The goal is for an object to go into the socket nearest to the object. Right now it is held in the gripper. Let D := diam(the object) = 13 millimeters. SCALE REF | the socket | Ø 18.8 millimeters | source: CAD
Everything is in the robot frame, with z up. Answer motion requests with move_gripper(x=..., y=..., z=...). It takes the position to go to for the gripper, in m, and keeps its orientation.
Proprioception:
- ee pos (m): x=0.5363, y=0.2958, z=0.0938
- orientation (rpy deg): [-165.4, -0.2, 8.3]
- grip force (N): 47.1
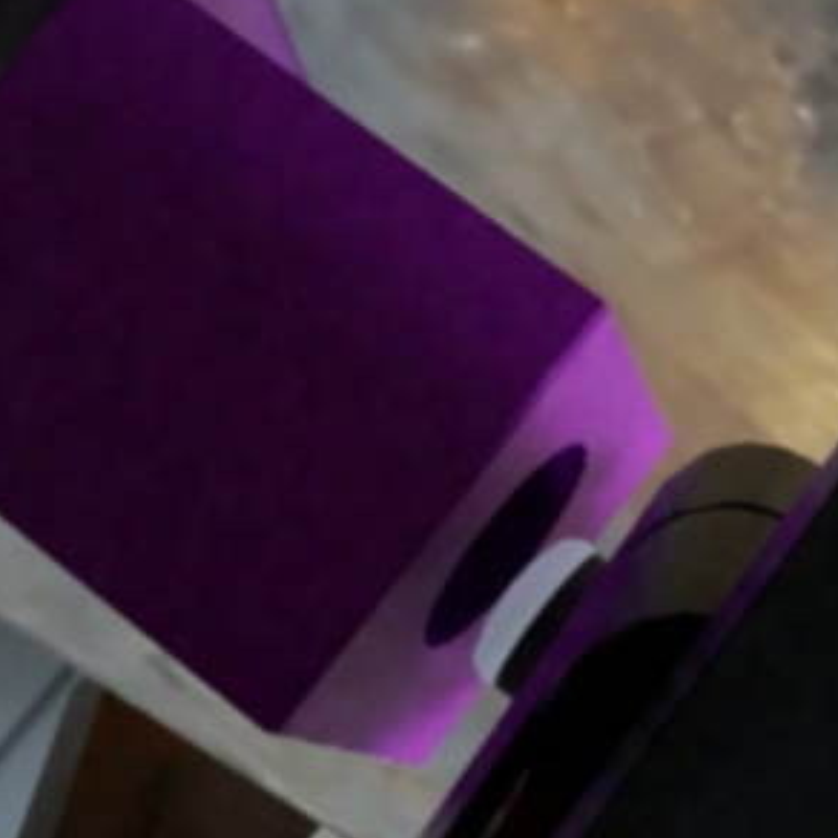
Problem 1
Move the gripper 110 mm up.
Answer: move_gripper(x=0.5363, y=0.2958, z=0.2038)
